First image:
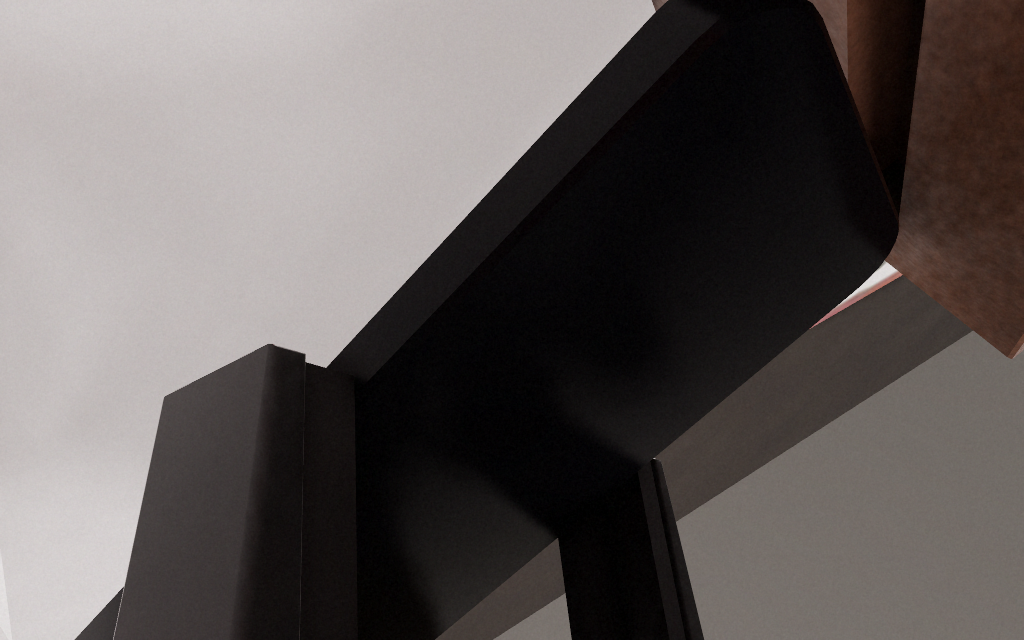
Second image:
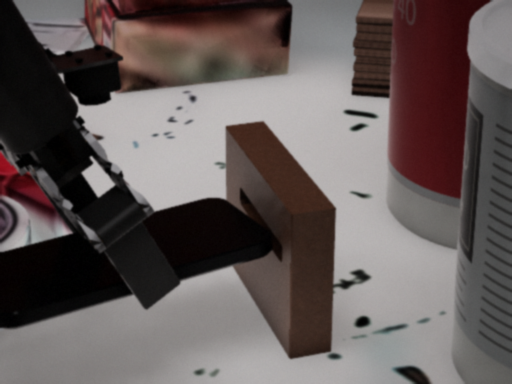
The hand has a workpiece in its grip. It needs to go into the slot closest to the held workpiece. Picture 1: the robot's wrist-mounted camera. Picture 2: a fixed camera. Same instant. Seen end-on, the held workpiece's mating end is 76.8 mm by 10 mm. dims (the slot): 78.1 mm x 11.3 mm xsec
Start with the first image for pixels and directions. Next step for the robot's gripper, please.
Tilt the workpiece's rear end 9° toward the viewer, pivoting on its leading end. Turn it 5° clockwise, as seen from its rear end. Shift the workpiece 2 mm away from the viewer. Then slide it straight in.
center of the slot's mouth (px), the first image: [878, 98]
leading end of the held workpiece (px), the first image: [850, 125]
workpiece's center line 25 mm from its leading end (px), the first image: [713, 249]
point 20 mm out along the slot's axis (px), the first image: [767, 193]
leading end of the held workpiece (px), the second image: [249, 222]
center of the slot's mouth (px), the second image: [260, 223]
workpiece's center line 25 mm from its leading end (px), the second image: [209, 233]
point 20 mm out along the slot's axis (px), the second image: [226, 228]
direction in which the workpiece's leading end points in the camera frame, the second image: [0.89, -0.24, 0.39]
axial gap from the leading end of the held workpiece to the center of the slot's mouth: 6 mm
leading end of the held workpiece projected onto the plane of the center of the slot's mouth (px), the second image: [259, 220]
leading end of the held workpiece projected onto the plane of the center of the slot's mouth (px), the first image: [885, 95]
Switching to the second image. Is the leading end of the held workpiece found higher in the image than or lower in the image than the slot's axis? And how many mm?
2 mm higher
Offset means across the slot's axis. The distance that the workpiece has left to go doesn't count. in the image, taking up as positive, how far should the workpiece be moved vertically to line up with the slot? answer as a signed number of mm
-2 mm
